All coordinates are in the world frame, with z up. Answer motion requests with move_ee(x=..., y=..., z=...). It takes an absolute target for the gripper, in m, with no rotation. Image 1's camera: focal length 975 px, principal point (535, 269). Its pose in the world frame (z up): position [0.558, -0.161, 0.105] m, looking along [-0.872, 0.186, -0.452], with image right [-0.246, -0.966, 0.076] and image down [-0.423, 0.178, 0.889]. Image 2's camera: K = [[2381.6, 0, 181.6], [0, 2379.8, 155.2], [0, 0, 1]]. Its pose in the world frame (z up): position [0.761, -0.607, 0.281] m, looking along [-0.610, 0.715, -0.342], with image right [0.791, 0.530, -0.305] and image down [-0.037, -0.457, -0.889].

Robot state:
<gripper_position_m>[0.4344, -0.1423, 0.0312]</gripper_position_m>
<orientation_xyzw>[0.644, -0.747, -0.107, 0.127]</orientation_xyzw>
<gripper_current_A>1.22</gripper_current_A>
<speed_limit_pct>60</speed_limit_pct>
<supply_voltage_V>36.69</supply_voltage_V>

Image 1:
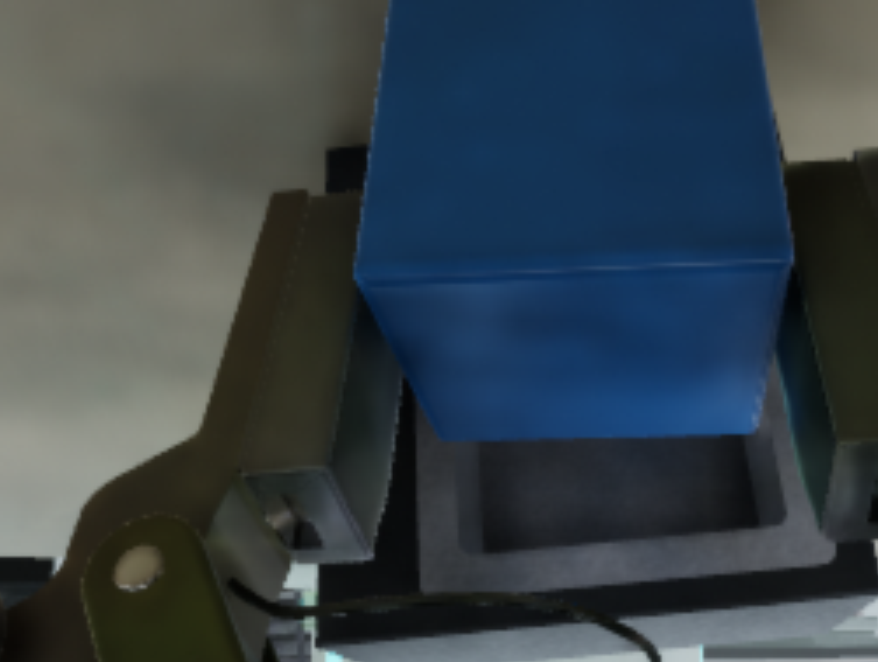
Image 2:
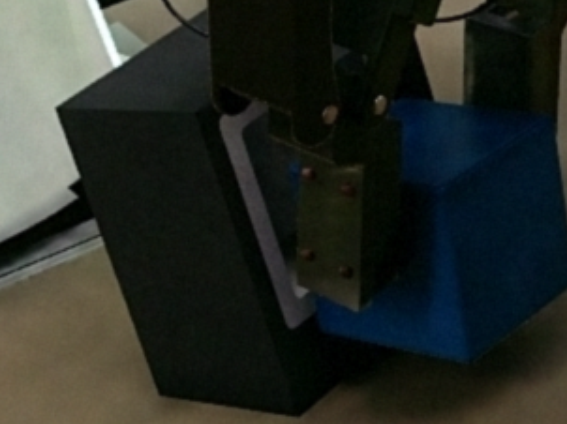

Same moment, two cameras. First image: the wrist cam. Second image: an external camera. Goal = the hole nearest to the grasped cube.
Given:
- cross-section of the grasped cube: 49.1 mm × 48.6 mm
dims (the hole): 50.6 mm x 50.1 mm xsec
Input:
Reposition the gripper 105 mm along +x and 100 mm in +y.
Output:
move_ee(x=0.5394, y=-0.0423, z=0.0312)
